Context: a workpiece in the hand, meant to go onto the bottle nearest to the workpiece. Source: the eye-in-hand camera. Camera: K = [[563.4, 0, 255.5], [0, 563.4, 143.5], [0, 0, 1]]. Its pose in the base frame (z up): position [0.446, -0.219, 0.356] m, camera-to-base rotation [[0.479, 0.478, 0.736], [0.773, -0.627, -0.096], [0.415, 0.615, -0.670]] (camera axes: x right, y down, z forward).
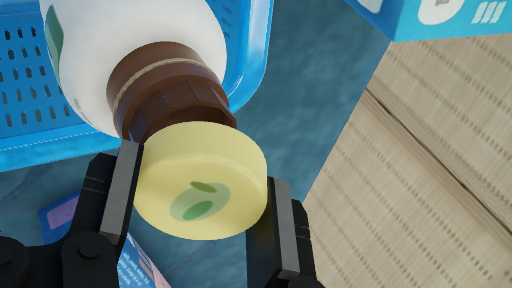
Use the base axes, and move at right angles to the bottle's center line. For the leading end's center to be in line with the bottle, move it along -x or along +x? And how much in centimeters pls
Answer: 0.0 cm
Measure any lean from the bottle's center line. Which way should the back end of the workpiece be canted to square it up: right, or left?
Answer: It should be canted right.
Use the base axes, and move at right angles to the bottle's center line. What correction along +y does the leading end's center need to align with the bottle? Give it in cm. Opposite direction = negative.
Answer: 0.0
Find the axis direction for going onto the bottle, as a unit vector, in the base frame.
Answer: [0.00, 0.00, -1.00]
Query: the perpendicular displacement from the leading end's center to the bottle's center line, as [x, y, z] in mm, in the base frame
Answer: [-0.3, -0.4, 0.0]
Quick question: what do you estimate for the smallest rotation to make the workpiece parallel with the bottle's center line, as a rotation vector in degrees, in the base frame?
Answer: [-23, 10, 0]
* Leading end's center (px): (202, 165)
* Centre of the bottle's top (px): (189, 144)
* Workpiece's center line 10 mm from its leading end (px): (200, 190)
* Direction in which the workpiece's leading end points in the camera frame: [0.00, -0.71, 0.70]
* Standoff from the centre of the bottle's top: 1.1 cm
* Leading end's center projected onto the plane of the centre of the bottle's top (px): (191, 144)
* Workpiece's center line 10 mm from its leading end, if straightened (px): (214, 186)
